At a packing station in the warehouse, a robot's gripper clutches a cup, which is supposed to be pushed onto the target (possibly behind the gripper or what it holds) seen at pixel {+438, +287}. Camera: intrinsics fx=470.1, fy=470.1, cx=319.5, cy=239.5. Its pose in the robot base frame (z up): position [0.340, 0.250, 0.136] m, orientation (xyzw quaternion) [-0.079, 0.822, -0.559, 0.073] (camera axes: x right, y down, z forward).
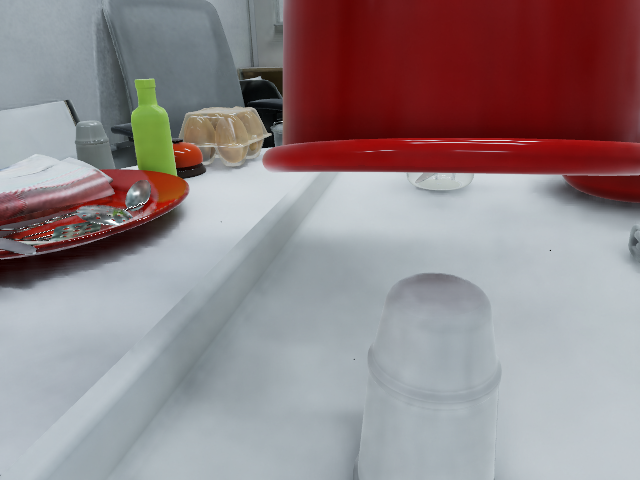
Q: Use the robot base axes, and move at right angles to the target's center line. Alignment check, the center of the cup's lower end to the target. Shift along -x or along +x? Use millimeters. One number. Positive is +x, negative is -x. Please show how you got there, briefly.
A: Move right ≈ 0.5 mm, along [-1.00, 0.04, 0.00]
Move to the far side ≈ -3.4 mm, along [-0.04, -1.00, 0.00]
x: 0.5 × -1.0 + -3.4 × -0.04 = -0.4 mm
Answer: -0.4
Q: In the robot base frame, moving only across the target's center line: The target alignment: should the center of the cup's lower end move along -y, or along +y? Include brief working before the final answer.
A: Move right ≈ 0.5 mm, along [-1.00, 0.04, 0.00]
Move to the far side ≈ -3.4 mm, along [-0.04, -1.00, 0.00]
y: 0.5 × 0.04 + -3.4 × -1.0 = 3.4 mm
Answer: +y
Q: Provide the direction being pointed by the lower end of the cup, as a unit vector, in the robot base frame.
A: [-0.01, 0.23, -0.97]
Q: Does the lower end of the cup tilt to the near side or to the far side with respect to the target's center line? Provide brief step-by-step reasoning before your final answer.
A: If it were straight, the cup would be seen about 77° from end-on
It's seen about 90° from end-on
Its top leans 90 - 77 = 13° to the far side, so its lower end points to the near side
Answer: near side
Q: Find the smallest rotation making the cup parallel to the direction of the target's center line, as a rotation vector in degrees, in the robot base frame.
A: [-13, -1, 0]
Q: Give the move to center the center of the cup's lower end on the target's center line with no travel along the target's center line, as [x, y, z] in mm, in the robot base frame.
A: [-0.3, 3.4, 0.0]
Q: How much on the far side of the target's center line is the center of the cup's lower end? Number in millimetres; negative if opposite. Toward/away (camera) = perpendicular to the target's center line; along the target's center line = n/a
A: 3.4
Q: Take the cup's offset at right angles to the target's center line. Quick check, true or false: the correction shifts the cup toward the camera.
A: True
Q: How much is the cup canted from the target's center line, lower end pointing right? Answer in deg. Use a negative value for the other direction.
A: 1
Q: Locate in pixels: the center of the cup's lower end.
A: (443, 173)
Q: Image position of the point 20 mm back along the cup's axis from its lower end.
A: (447, 92)
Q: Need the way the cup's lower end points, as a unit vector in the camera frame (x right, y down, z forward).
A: [-0.01, 0.99, 0.15]
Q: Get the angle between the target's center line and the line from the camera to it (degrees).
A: 63
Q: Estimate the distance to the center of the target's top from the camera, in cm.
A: 13.2 cm
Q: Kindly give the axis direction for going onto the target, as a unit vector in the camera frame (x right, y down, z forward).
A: [0.03, 0.93, 0.36]
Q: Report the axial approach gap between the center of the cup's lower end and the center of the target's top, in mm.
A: 30.7
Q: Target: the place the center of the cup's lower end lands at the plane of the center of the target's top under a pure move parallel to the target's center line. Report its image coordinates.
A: (436, 282)
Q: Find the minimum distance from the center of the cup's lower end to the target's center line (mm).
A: 3.5
